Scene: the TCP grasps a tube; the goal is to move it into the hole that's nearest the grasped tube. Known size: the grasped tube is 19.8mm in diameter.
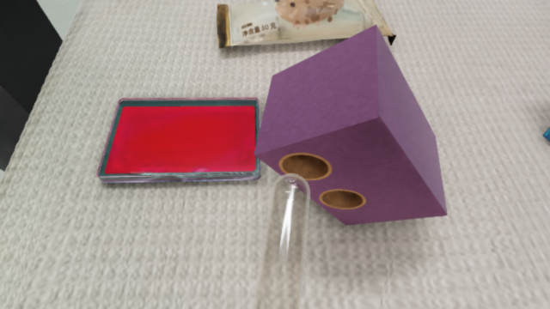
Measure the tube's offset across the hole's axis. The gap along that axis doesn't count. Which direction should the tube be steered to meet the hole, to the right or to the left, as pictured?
It should be steered to the right.
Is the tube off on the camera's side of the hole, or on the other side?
the other side
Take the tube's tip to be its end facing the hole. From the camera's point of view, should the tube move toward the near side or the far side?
Toward the near side.
